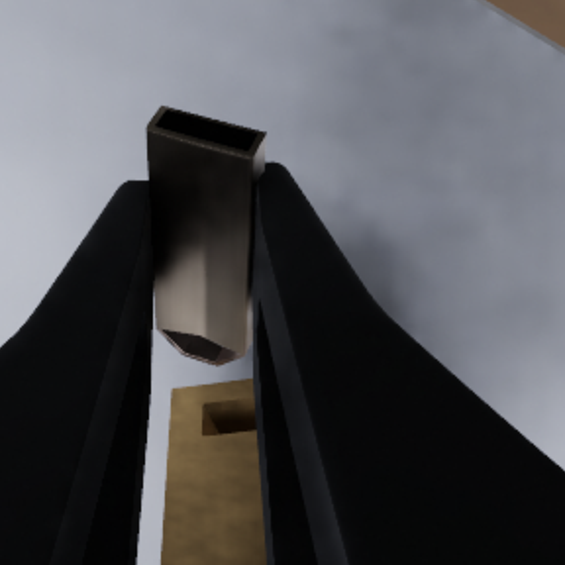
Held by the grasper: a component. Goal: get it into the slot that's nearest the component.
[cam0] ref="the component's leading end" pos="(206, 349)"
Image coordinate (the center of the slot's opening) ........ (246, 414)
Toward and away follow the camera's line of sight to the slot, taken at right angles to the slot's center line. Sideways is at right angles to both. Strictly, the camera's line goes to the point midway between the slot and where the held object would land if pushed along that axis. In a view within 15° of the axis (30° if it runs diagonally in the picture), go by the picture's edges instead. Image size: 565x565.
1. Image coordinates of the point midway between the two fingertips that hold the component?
(202, 210)
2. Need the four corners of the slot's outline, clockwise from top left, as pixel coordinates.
(202, 403), (291, 391), (292, 425), (201, 436)
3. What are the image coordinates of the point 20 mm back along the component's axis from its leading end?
(206, 245)
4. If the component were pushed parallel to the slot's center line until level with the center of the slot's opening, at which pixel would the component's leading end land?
(248, 434)
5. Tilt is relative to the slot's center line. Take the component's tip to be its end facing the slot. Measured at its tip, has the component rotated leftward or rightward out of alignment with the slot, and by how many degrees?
Leftward, 15°
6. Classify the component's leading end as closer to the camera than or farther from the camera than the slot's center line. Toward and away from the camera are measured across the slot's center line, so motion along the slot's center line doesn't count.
closer
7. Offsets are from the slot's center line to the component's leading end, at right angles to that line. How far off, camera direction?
3.4 mm too close to the camera.
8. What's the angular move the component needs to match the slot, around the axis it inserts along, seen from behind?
20 degrees counterclockwise
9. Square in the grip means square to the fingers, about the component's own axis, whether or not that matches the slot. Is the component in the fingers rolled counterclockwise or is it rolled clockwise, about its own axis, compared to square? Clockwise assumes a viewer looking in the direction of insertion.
clockwise
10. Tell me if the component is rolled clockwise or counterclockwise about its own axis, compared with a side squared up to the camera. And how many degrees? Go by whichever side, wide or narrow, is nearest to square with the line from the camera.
22° clockwise
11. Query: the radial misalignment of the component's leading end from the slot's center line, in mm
3.5
